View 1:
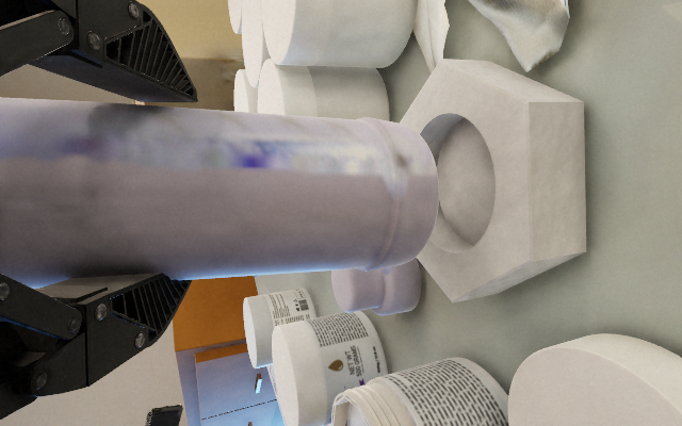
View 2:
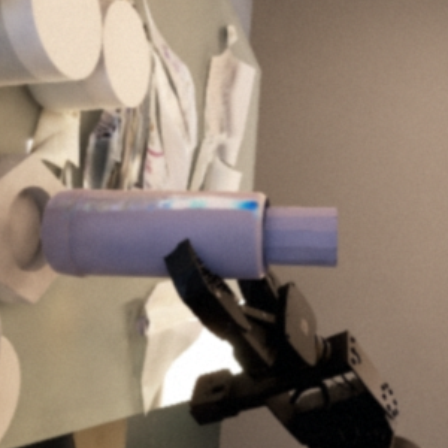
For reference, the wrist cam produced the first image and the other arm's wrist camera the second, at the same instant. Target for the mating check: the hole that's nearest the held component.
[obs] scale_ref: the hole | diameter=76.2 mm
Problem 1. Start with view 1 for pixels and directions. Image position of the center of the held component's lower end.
(401, 194)

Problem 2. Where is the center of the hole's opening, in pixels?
(446, 184)

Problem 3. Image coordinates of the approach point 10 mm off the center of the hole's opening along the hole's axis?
(430, 185)

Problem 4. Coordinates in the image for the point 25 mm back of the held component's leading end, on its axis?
(358, 194)

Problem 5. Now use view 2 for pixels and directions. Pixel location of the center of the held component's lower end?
(59, 232)

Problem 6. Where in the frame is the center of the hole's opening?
(34, 229)

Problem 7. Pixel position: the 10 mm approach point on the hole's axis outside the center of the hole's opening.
(43, 229)

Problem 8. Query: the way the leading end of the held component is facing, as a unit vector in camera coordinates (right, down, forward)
[-0.97, 0.00, 0.25]

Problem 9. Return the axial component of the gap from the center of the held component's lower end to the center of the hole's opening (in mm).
29 mm

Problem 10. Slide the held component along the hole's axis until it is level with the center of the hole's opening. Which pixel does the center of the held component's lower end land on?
(32, 231)

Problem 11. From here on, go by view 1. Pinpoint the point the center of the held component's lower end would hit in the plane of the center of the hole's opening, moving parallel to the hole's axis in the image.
(446, 190)

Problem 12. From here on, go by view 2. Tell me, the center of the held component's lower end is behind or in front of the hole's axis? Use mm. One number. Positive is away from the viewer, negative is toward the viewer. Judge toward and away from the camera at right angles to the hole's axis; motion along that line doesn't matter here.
-3

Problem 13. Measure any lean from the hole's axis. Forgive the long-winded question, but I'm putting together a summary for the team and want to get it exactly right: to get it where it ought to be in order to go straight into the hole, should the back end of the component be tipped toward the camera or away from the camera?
Toward

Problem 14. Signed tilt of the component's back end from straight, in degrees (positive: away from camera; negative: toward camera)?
+5°

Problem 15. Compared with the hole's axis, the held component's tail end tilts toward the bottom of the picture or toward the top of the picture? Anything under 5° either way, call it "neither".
neither
